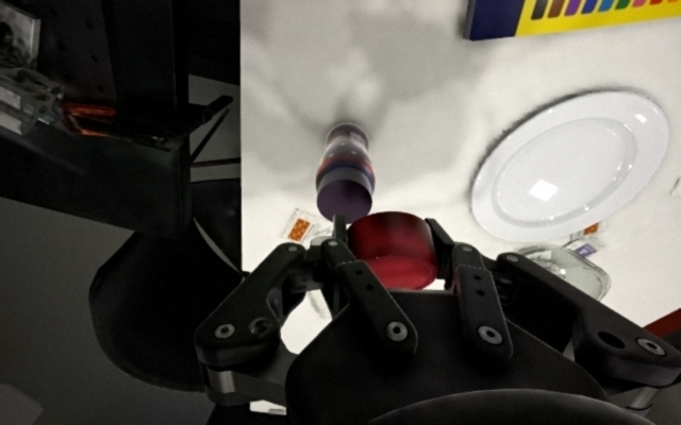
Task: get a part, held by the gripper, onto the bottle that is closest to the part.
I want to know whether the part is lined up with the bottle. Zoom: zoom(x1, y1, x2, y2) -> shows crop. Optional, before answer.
zoom(240, 90, 460, 310)
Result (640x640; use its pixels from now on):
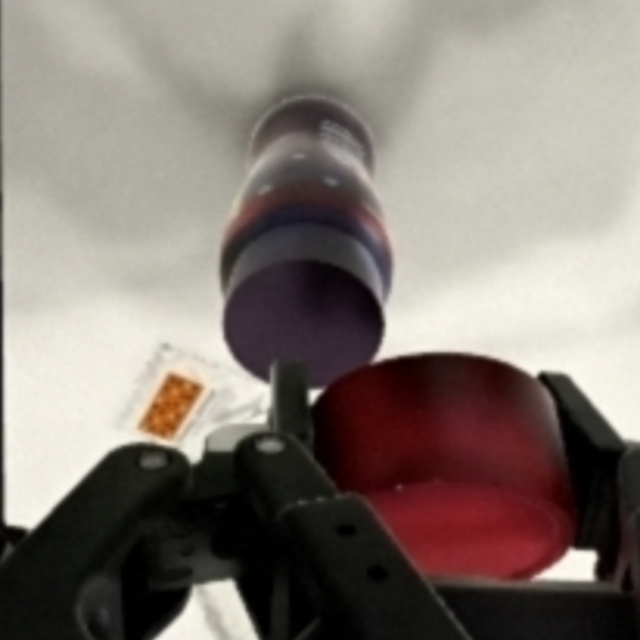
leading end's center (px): (426, 428)
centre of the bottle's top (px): (303, 330)
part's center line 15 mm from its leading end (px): (431, 490)
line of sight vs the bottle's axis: 36.2 degrees
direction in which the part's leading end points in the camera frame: [0.05, -0.77, 0.64]
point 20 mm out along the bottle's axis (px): (302, 380)
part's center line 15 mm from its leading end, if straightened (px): (434, 481)
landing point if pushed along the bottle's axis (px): (408, 319)
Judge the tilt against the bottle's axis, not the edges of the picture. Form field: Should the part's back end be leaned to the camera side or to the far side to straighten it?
The back end should be leaned 11.8° to the camera side.
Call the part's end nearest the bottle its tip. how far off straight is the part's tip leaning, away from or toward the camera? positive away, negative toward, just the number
-11.8°
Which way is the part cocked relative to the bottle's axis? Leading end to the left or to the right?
right
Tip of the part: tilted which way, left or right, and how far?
2.3° to the right
